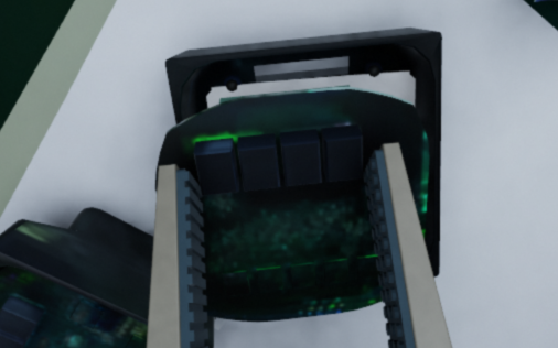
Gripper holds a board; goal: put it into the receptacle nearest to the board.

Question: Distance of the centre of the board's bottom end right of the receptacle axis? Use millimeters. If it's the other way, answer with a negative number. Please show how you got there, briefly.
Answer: Leading end at (295, 201), receptacle at (315, 179)
Gap along the axis ≈ 7.1 mm
Pushed straight in, it lands at (294, 192)
Its miss has a component of 23.5 px left
Scale that way ≈ 2.9 px/mm
Offset = 23.5 / 2.9 = 8.1 mm
Answer: -8.1
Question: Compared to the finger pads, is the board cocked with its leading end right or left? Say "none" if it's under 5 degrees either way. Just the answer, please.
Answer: none
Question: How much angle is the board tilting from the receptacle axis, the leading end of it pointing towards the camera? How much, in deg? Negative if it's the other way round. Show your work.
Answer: If it were straight, the board would be seen about 26° from end-on
It's seen about 34° from end-on
Its tail end leans 34 - 26 = 8° farther from the camera, so its leading end points closer to the camera
Answer: 8
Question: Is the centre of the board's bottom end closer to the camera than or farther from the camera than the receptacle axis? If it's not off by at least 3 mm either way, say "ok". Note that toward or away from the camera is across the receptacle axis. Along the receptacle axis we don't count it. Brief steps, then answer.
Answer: Leading end at (295, 201), receptacle at (315, 179)
Gap along the axis ≈ 7.1 mm
Pushed straight in, it lands at (294, 192)
Its miss has a component of 9.7 px farther from the camera
Scale that way ≈ 2.64 px/mm
Offset = 9.7 / 2.64 = 3.7 mm
Answer: Farther
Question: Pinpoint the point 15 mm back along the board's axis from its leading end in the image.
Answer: (299, 229)
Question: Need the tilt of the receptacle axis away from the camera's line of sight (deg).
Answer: 24
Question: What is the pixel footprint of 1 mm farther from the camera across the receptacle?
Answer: 2.7
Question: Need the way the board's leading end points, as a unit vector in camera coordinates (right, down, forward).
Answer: [-0.09, -0.48, 0.87]
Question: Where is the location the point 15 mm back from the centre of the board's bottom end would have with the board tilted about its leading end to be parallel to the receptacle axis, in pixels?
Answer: (297, 223)
